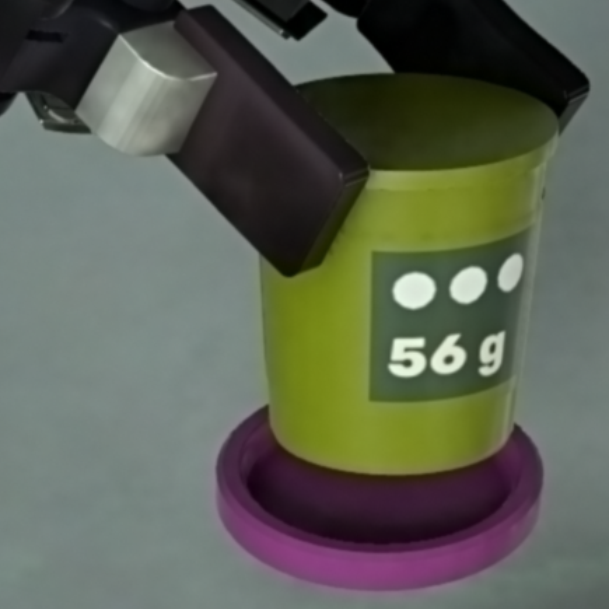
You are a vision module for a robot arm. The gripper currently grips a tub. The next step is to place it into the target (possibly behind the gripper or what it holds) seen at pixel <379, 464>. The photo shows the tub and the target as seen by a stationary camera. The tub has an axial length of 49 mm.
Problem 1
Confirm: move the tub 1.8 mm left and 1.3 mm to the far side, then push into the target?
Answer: Not yet. Swing the tub's top 12° to the near side, pivoting on its lower end. Then make that move, and slide it straight in.
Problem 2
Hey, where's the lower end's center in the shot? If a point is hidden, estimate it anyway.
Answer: [391, 431]
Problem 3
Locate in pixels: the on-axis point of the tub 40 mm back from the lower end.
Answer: [394, 183]
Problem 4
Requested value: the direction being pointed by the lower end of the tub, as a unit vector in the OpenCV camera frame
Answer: [-0.02, 0.93, 0.38]
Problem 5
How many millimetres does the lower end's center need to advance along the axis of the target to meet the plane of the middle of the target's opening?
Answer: 6.9 mm
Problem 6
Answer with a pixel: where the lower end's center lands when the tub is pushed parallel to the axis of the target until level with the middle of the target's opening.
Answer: [391, 468]
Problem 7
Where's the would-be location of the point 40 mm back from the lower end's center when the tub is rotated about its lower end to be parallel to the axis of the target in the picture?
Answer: [394, 206]
